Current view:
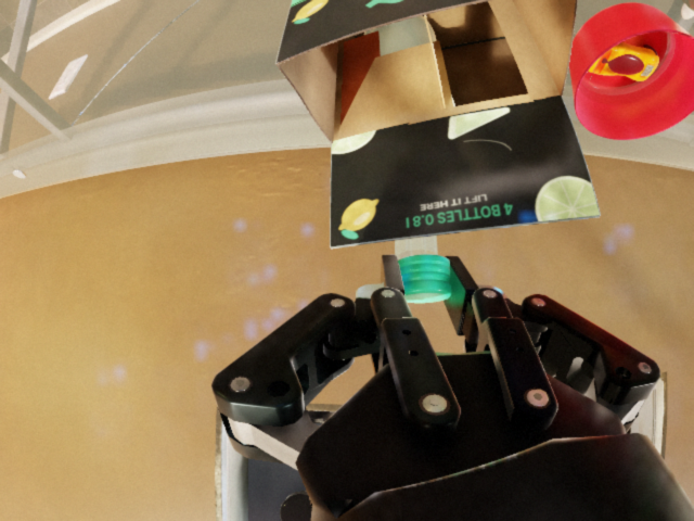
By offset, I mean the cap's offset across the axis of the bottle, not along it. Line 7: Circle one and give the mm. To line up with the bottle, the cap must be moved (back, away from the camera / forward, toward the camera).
Forward, toward the camera, 3 mm
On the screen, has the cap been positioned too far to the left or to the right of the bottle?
It has been positioned too far to the right.
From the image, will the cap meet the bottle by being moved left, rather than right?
Yes
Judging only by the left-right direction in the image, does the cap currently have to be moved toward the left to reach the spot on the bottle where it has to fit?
Yes
